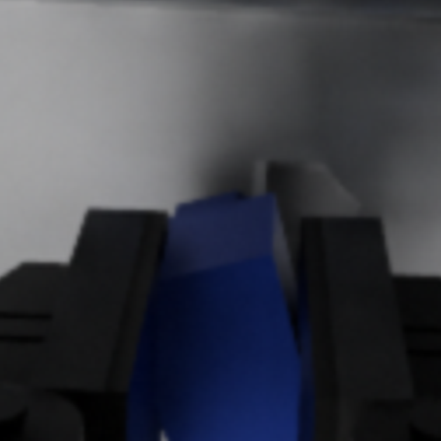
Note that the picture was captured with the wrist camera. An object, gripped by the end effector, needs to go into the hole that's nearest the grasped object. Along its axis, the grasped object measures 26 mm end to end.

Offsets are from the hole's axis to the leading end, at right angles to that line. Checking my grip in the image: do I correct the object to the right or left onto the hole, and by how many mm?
Right, 5.5 mm
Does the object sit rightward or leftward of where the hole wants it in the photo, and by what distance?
Leftward, 5.5 mm
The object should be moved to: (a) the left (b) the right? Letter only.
b
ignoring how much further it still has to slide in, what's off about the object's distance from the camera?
it's too far
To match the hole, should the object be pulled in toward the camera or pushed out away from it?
Pulled in
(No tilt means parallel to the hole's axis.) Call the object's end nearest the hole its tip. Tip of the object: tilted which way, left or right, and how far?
6° to the left
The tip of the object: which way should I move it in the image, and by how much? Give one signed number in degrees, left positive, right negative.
-6°
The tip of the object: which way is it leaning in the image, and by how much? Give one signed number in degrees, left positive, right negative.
6°
